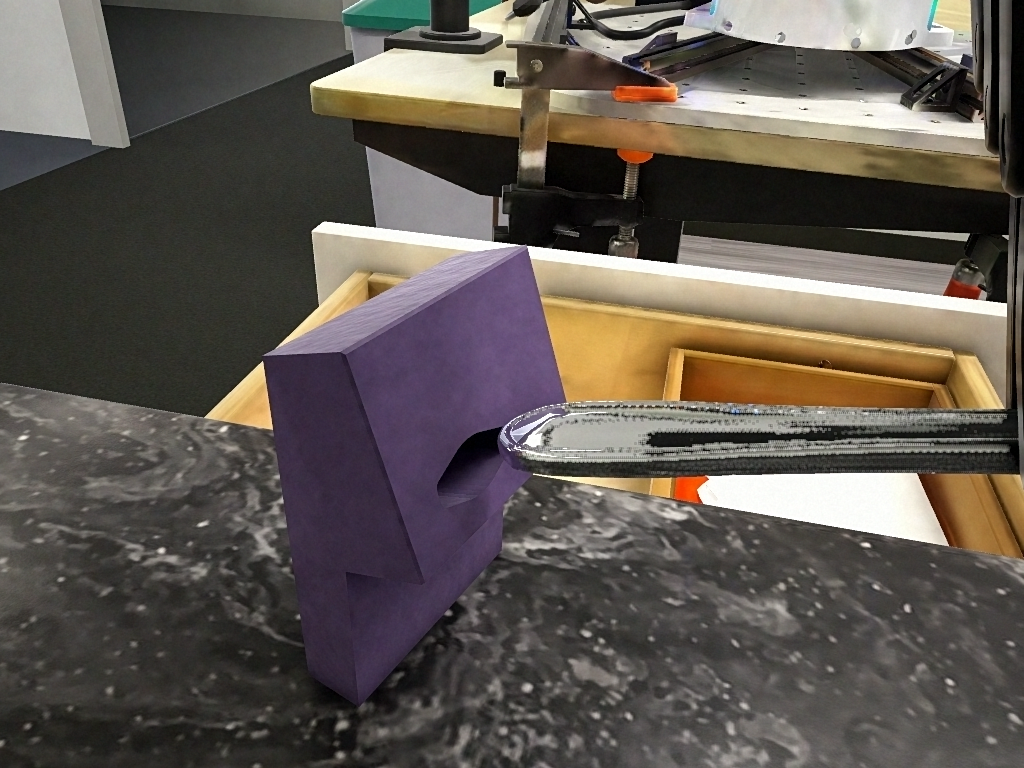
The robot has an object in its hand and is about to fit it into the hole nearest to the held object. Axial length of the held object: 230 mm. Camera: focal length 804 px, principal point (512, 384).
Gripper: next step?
Swing the object's back end 2 degrees down in the image and 8 degrees closer to the camera, pivoting on its leading end. Move the object 5.3 mm down in the image and 1.8 mm farther from the camera. Then slide it straight in.
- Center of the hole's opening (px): (475, 465)
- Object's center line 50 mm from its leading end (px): (809, 432)
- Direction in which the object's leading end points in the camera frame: [-0.89, 0.04, 0.45]
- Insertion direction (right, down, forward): [-0.82, 0.01, 0.58]
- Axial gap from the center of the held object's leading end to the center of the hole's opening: 6.9 mm
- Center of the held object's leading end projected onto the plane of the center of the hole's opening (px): (470, 435)
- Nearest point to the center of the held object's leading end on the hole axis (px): (507, 467)
